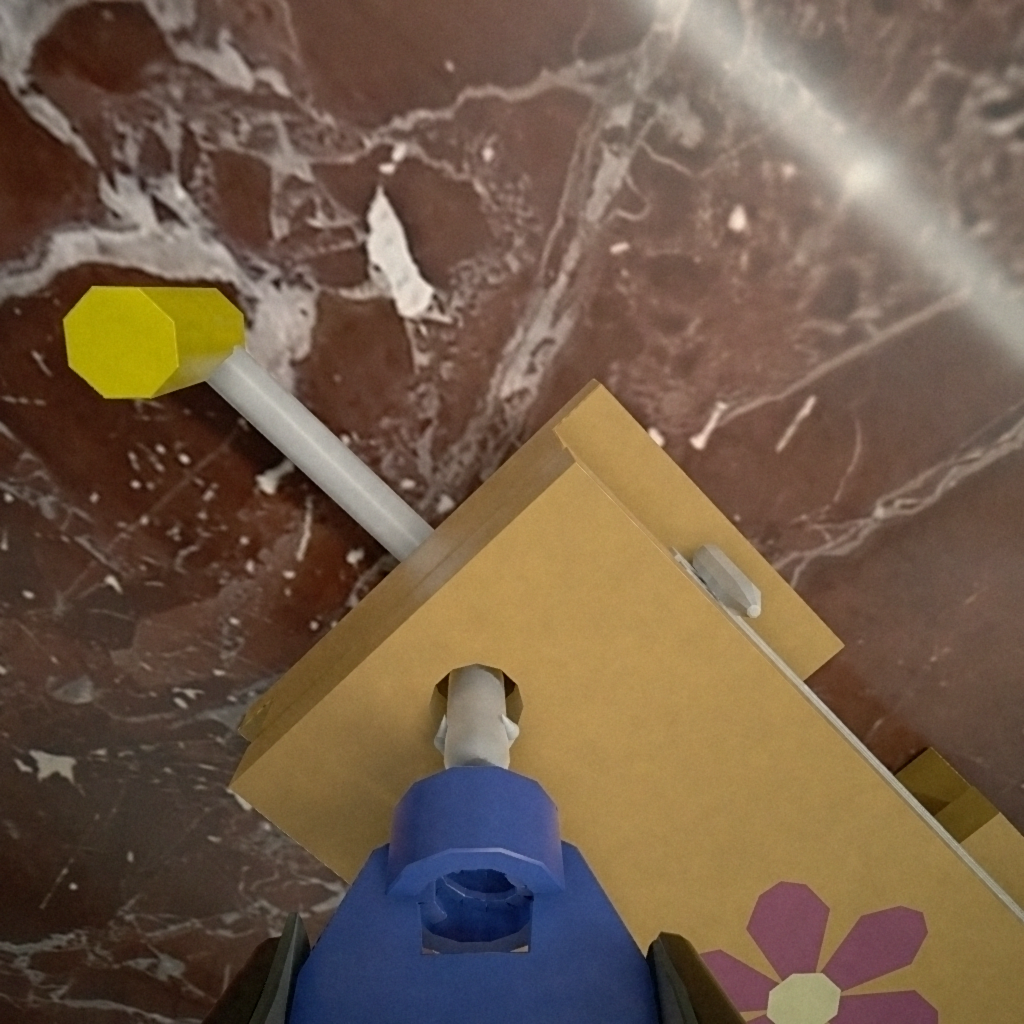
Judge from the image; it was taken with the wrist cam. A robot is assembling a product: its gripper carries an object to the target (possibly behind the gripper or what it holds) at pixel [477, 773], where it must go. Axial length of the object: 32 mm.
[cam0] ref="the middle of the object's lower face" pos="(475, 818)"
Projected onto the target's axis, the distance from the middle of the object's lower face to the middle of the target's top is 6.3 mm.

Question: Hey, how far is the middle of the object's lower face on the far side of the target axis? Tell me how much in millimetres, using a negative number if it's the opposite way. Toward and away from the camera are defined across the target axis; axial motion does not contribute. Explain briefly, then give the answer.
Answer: Leading end at (475, 818), target at (477, 773)
Gap along the axis ≈ 6.3 mm
Pushed straight on, it lands at (475, 790)
Its miss has a component of 16.6 px away from the camera
Scale that way ≈ 6.38 px/mm
Offset = 16.6 / 6.38 = 2.6 mm
=> 2.6
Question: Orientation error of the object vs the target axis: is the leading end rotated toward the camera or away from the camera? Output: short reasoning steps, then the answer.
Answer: If it were straight, the object would be seen about 36° from end-on
It's seen about 52° from end-on
Its rear end leans 52 - 36 = 16° away from the camera, so its leading end points toward the camera
=> Toward
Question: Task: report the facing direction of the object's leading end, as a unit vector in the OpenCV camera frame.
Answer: [-0.03, -0.52, 0.85]
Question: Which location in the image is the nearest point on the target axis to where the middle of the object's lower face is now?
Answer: (477, 801)
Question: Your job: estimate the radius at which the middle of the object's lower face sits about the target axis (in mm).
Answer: 2.6
